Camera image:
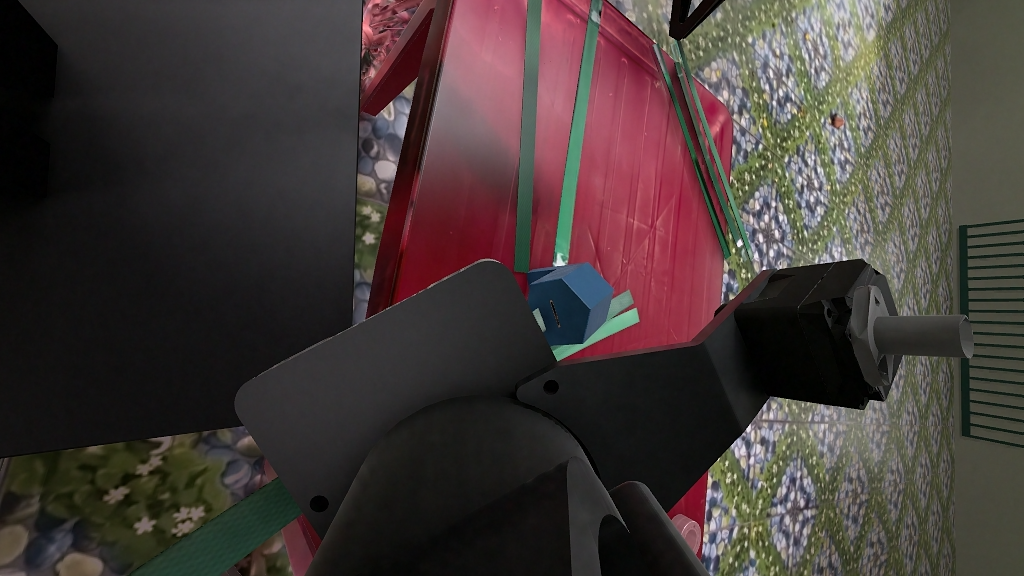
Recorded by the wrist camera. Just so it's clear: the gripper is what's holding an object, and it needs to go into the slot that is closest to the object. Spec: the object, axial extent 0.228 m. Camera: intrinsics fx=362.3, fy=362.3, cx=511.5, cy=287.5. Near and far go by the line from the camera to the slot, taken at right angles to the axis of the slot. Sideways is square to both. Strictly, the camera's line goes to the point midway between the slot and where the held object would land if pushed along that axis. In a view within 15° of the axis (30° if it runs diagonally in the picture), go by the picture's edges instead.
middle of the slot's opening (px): (555, 313)
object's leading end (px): (542, 318)
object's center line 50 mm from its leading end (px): (495, 351)
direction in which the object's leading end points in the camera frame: [0.59, -0.30, 0.75]
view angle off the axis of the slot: 37.6 deg
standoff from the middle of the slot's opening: 10.6 mm
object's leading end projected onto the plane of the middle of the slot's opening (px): (550, 313)

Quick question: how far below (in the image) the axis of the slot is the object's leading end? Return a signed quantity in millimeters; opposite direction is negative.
-2.4

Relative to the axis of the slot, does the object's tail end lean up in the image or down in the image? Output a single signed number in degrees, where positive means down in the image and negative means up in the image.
-0.7

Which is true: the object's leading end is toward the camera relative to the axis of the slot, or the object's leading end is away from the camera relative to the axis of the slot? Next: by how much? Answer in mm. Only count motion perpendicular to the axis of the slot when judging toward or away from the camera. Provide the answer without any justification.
away, 3.1 mm

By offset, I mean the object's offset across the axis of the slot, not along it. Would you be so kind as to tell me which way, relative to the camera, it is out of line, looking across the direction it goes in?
Away from the camera
